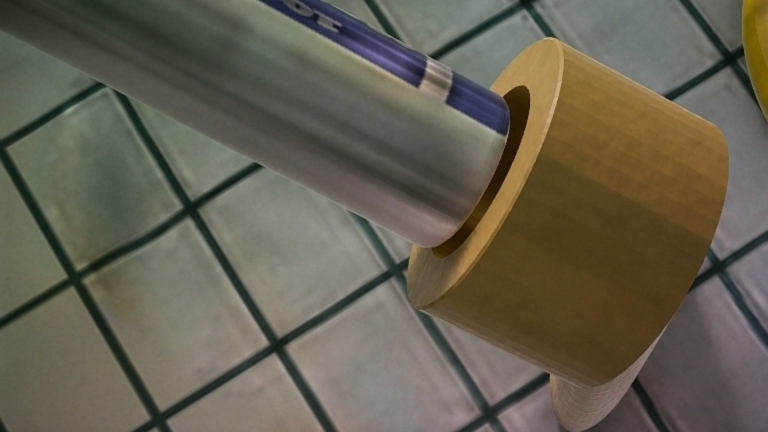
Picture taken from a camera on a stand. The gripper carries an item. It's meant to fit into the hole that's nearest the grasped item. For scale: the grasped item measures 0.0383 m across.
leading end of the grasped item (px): (471, 177)
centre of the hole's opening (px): (479, 171)
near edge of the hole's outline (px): (502, 183)
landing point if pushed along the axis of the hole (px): (474, 179)
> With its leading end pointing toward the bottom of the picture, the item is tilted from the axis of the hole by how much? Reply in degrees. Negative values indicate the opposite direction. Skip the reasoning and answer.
1
